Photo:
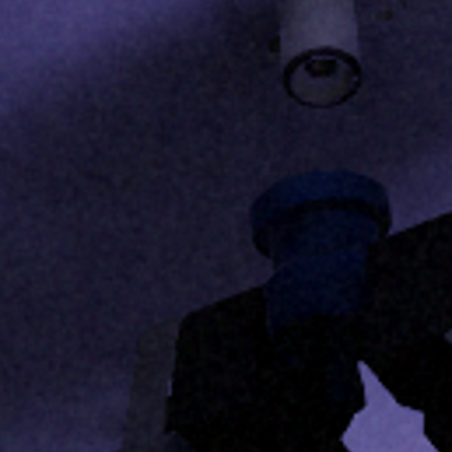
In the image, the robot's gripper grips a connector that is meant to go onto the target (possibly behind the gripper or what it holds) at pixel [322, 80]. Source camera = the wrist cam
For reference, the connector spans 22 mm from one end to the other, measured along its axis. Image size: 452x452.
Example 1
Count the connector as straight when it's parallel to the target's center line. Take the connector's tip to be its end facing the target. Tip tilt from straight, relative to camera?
13° toward the camera.

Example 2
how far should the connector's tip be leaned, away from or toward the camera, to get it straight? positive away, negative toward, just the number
+13°

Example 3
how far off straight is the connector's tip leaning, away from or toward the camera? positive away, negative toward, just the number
-13°

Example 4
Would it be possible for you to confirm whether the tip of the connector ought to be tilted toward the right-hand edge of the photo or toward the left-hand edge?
It ought to be tilted toward the right-hand edge.

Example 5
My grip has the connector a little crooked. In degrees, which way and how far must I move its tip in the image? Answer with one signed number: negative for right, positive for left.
-3°

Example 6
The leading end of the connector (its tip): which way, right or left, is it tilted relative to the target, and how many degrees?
Left, 3°

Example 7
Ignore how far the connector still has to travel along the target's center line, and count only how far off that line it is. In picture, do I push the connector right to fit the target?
Yes

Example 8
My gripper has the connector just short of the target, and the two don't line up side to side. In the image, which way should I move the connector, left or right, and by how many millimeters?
Right, 1.6 mm
